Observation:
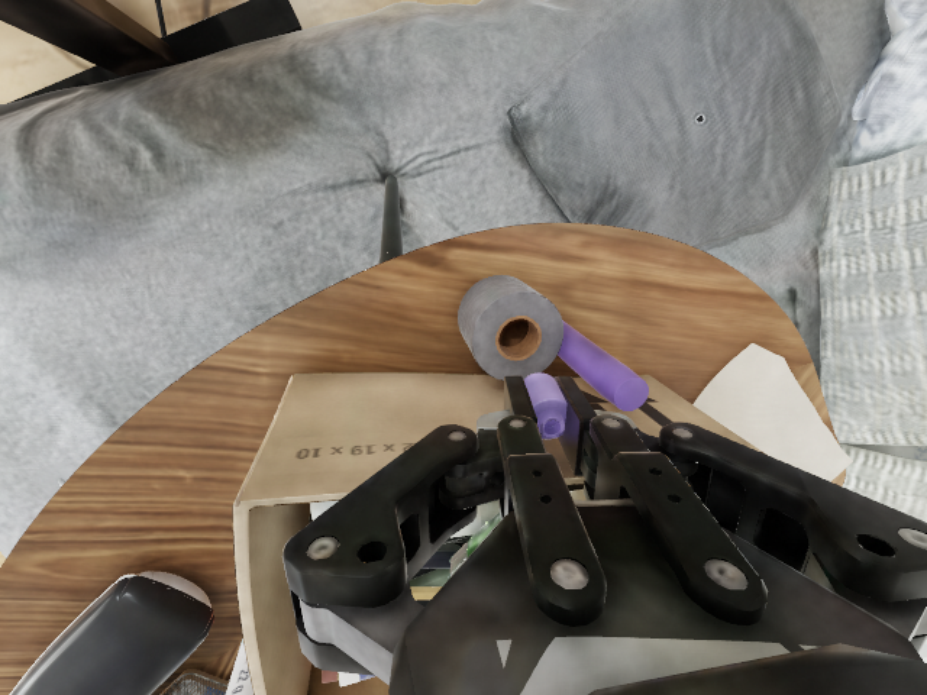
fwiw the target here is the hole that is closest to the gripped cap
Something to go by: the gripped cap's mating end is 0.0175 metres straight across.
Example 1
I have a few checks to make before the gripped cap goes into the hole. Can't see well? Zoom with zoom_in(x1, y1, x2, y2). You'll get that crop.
zoom_in(430, 250, 620, 440)
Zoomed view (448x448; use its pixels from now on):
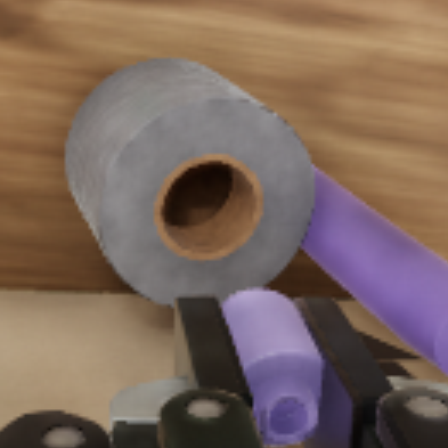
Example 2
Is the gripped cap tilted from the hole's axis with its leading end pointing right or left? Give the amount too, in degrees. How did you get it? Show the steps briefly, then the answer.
Leading end at (254,327)
20 mm back along its center line: (277,396)
If it were straight, that would be at (299,386)
The difference has a component of 20.5 px left
At about 6.21 px/mm, that's 20.5 / 6.21 = 3.3 mm
Its back end leans asin(3.3 / 20) = 9° that way, so its leading end points right
Answer: right, 9°
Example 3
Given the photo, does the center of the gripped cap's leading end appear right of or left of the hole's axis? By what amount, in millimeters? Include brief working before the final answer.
Leading end at (254,327), hole at (209,208)
Gap along the axis ≈ 45.6 mm
Pushed straight in, it lands at (180,231)
Its miss has a component of 27.3 px left
Scale that way ≈ 4.51 px/mm
Offset = 27.3 / 4.51 = 6.1 mm
Answer: left, 6.1 mm
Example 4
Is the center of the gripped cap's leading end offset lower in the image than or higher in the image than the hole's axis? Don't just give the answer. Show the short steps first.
Leading end at (254,327), hole at (209,208)
Gap along the axis ≈ 45.6 mm
Pushed straight in, it lands at (180,231)
Its miss has a component of 21.1 px down in the image
Scale that way ≈ 4.37 px/mm
Offset = 21.1 / 4.37 = 4.8 mm
Answer: lower
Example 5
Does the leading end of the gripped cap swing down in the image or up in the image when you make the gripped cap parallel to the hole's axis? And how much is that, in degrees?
down, 5°
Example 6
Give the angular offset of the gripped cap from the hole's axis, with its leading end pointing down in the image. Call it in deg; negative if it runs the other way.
-5
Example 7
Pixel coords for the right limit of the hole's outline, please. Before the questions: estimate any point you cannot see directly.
(255,205)
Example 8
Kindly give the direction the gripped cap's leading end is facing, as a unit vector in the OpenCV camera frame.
[-0.02, -0.44, 0.90]
